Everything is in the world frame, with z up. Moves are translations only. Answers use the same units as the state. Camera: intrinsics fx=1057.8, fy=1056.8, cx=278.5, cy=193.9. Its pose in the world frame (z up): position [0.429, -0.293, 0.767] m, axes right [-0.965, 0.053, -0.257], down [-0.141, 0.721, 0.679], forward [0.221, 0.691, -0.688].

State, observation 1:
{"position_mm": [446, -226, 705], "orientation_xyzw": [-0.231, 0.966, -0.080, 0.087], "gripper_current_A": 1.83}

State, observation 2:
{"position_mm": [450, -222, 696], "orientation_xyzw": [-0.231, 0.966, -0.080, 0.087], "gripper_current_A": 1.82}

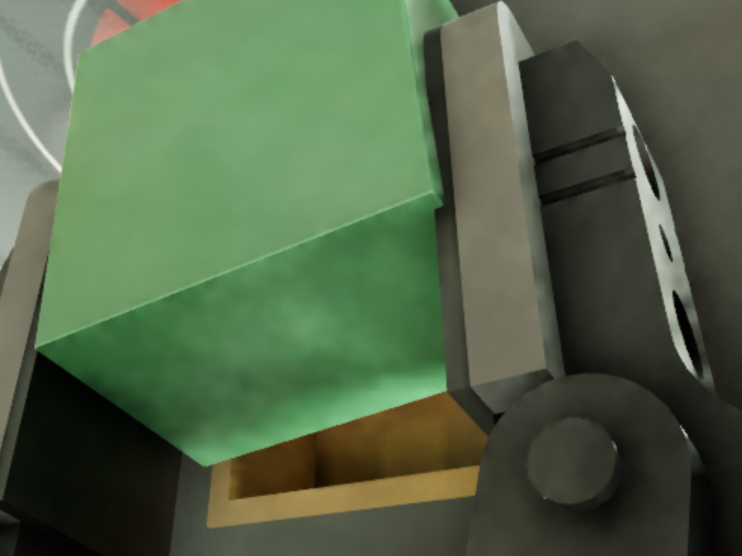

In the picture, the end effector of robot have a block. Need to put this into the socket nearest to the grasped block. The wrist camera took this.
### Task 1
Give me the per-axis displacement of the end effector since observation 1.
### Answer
[4, 4, -9]
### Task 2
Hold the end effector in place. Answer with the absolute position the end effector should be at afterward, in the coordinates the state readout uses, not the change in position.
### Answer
[450, -222, 696]
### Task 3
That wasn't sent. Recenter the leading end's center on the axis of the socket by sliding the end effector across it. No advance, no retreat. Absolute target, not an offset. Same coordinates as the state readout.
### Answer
[449, -222, 698]
